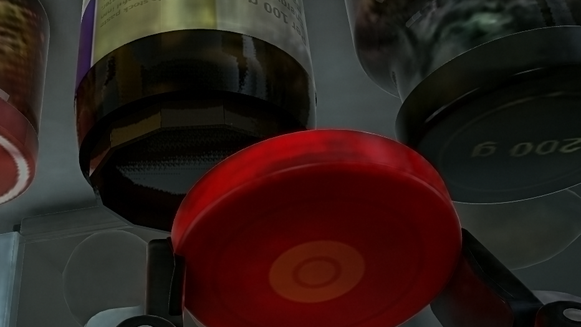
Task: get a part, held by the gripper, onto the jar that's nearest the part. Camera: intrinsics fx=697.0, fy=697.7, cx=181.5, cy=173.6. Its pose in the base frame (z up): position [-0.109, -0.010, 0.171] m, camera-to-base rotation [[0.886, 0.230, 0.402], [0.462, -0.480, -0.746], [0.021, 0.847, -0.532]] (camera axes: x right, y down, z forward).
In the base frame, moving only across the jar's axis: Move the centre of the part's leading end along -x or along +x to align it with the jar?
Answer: -x

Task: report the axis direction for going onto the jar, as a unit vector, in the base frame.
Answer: [0.00, 0.00, -1.00]

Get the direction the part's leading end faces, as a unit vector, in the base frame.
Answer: [0.12, -0.25, -0.96]

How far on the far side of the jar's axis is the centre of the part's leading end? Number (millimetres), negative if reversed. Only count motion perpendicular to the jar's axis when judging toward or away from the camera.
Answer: -12

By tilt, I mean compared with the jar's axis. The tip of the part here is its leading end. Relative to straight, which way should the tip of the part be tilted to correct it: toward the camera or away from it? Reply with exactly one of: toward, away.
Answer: toward

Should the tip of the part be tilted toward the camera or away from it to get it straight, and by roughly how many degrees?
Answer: Toward the camera, 15.7°

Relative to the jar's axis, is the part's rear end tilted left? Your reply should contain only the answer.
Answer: No

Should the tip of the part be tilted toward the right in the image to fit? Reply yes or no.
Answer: yes

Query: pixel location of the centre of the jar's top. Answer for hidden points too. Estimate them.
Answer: (197, 187)

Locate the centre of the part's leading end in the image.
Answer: (308, 236)

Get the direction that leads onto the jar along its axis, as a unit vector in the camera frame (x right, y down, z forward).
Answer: [-0.02, -0.85, 0.53]

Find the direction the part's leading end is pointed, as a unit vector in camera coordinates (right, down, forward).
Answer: [-0.03, -0.67, 0.74]

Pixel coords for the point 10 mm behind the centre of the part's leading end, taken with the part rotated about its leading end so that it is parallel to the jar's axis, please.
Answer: (313, 276)

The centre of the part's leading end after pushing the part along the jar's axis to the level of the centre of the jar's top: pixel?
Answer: (297, 154)
